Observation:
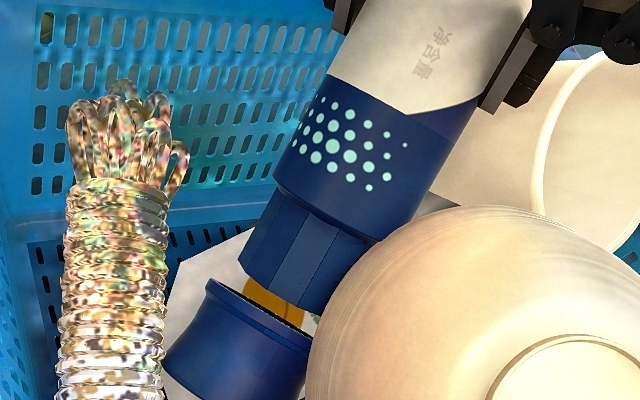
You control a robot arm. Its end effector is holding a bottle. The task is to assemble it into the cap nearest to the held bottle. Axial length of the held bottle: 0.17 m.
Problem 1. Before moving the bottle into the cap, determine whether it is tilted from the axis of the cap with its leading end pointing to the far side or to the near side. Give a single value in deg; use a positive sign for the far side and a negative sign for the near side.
15
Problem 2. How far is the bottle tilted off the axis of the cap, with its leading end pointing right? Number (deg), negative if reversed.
1
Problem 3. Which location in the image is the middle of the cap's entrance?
(271,313)
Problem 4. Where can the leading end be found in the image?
(291,286)
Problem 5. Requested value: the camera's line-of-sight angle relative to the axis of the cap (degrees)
88 deg
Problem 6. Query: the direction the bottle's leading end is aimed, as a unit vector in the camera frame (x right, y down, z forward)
[-0.48, 0.87, 0.12]
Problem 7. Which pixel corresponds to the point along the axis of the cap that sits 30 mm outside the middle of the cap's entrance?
(316,237)
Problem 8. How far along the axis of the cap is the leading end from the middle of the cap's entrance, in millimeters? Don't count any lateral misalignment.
11.4 mm
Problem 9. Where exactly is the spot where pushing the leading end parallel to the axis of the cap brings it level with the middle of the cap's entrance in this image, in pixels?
(274,314)
